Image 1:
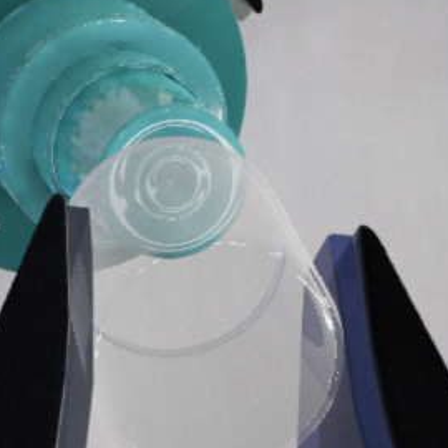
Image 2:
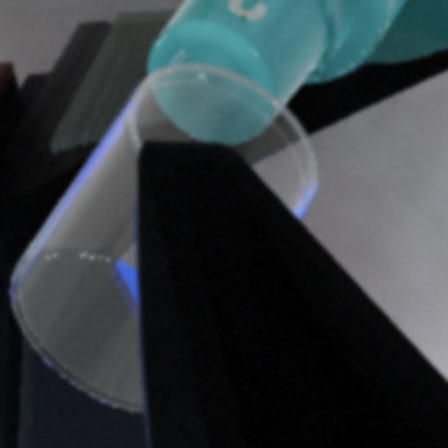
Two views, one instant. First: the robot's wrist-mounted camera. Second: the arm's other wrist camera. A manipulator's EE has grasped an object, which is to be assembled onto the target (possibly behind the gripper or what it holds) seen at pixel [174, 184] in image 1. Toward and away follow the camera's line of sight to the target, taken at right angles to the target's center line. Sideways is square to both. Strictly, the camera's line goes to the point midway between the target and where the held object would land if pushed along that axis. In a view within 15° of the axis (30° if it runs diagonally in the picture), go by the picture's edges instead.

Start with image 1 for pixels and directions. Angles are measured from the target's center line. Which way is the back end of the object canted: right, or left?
It's canted left.

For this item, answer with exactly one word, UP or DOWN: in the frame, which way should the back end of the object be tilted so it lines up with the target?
UP

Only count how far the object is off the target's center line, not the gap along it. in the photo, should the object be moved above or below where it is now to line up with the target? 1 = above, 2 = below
1

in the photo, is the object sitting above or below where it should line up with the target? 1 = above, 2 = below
2

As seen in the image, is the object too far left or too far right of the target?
Too far left
